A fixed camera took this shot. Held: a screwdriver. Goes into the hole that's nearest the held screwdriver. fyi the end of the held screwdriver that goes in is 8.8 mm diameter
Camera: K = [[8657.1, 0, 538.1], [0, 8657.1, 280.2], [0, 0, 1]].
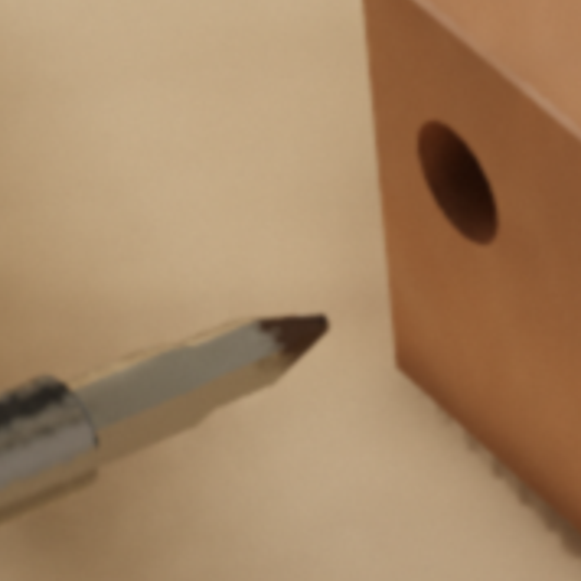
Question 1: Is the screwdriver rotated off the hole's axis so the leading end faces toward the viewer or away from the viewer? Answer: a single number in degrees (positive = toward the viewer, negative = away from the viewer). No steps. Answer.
-4
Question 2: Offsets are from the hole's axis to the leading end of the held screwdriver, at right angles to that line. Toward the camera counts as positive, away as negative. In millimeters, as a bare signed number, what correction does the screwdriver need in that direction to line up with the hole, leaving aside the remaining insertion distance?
2.1
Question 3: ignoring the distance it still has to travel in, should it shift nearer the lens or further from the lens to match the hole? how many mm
nearer the lens, 2.1 mm
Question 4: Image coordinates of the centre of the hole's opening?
(457,182)
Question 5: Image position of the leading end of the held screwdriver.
(323,322)
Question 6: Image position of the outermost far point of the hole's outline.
(432,195)
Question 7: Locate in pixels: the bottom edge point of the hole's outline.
(489,243)
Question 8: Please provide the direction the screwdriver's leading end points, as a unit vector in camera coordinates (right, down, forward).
[0.81, -0.35, 0.47]
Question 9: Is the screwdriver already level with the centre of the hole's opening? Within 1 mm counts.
no
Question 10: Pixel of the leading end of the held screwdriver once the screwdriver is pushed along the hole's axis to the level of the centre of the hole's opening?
(475,243)
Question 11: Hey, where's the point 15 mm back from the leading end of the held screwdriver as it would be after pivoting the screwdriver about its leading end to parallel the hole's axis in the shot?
(151,411)
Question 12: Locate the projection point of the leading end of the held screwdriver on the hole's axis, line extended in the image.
(305,261)
